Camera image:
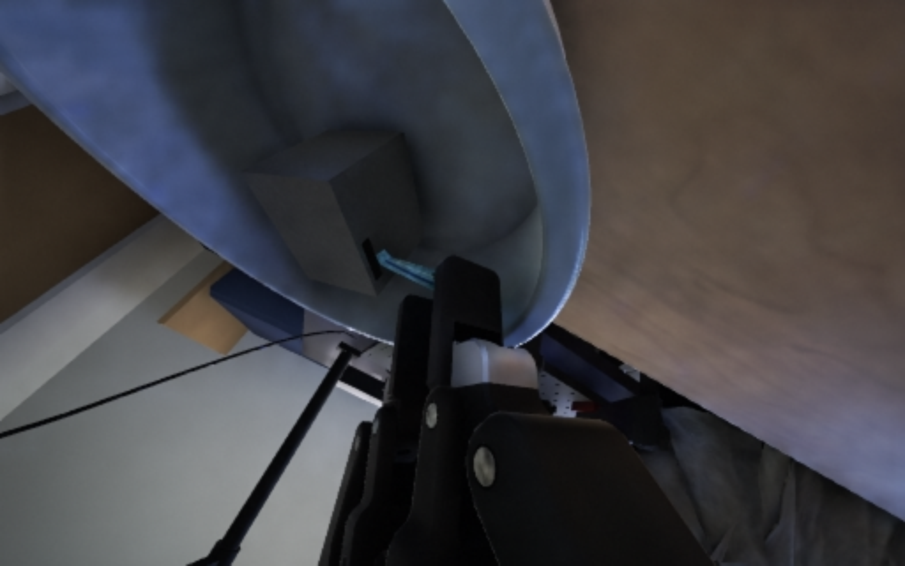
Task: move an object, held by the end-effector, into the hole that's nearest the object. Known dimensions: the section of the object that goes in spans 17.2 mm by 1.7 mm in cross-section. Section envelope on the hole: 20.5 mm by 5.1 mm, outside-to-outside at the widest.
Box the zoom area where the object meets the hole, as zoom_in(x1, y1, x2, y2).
zoom_in(320, 150, 500, 330)
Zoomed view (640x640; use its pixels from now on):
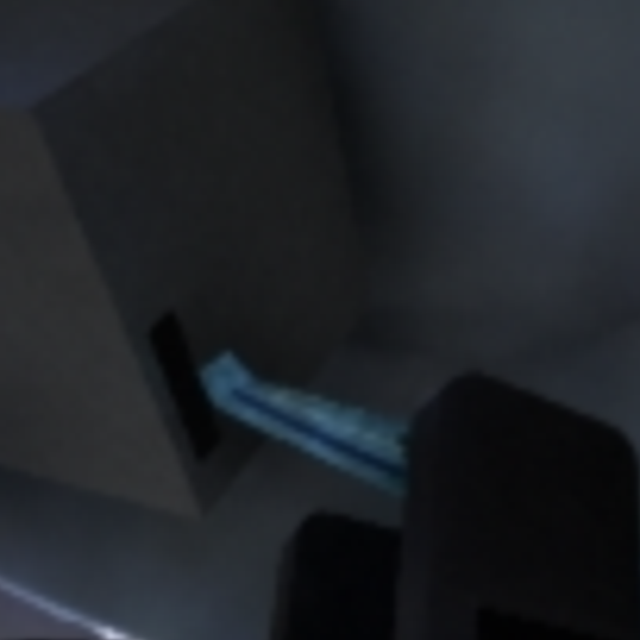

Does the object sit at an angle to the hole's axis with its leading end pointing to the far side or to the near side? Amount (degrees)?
near side, 1°

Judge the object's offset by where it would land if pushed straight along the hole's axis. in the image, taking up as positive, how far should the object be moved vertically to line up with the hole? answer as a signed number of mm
-2.0 mm

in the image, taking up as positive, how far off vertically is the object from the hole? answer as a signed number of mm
+2.0 mm

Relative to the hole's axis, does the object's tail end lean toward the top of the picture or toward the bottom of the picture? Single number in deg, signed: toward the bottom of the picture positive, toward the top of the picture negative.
10

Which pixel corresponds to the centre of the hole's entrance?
(187, 390)

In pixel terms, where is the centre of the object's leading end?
(203, 376)

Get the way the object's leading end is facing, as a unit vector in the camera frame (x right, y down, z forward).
[-0.88, -0.37, 0.30]

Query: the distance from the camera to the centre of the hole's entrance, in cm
11.8 cm

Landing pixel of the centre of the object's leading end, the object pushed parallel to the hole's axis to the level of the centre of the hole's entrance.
(183, 371)
